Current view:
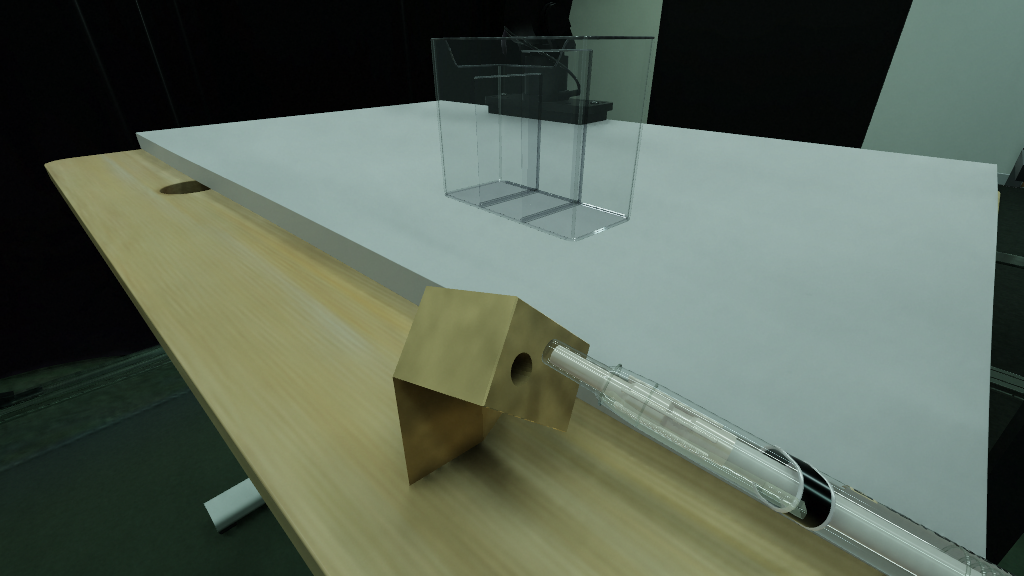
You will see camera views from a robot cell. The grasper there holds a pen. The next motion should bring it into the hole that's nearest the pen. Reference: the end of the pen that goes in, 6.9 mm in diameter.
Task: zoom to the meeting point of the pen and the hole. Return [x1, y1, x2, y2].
[460, 220, 680, 440]
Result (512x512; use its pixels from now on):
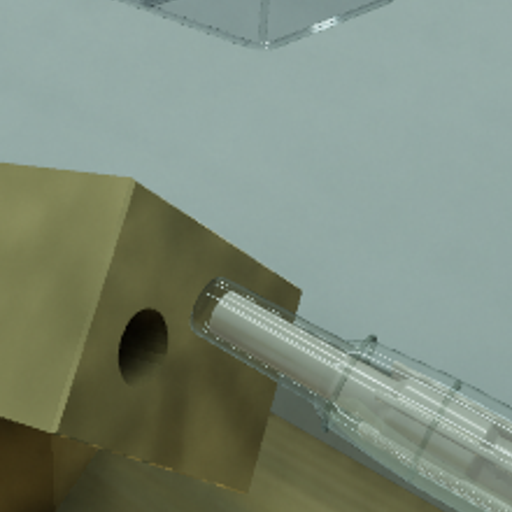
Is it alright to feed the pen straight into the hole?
No. Swing the pen's back end 17 degrees up in the image and 18 degrees towards the camera, pivoting on its leading end. Move the pen 6.0 mm down in the image and 4.7 mm towards the camera. Then slide it straight in.
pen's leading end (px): (203, 301)
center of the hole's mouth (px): (143, 348)
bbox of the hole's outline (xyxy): [118, 307, 168, 388]
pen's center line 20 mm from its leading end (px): (376, 398)
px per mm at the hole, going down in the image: 9.9
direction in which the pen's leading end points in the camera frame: [-0.82, -0.42, 0.39]
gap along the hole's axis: 2.8 mm
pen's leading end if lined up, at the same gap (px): (165, 353)
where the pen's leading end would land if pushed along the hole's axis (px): (181, 297)
